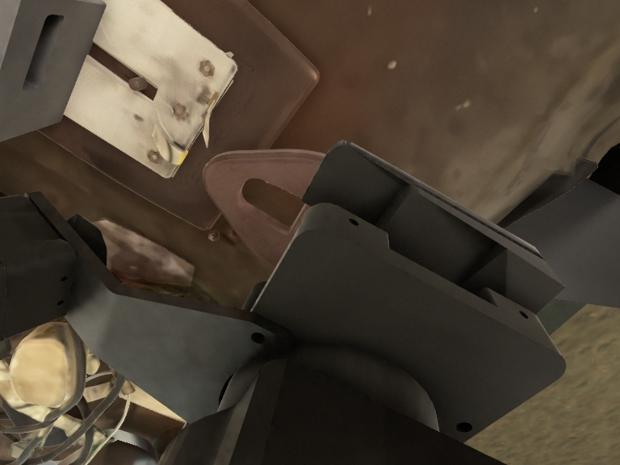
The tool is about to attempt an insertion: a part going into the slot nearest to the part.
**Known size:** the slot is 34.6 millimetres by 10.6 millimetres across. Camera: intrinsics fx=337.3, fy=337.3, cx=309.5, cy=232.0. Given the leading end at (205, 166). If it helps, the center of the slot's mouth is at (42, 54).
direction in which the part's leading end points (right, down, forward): [-0.87, -0.46, -0.17]
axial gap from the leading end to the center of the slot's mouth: 76 mm
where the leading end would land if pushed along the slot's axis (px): (47, 58)
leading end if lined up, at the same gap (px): (205, 165)
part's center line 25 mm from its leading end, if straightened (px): (248, 195)
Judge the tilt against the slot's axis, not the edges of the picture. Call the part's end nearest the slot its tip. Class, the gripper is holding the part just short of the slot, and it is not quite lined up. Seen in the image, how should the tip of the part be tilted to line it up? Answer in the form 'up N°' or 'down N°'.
up 7°
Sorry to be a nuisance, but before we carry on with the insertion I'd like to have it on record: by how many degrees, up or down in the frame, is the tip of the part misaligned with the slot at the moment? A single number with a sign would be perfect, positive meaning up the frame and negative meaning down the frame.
-7°
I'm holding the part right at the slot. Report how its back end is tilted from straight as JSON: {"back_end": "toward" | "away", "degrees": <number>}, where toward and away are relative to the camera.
{"back_end": "toward", "degrees": 8}
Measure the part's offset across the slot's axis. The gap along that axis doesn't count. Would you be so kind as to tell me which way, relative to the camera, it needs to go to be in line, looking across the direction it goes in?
Toward the camera
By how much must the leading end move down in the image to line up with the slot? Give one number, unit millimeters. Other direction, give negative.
0
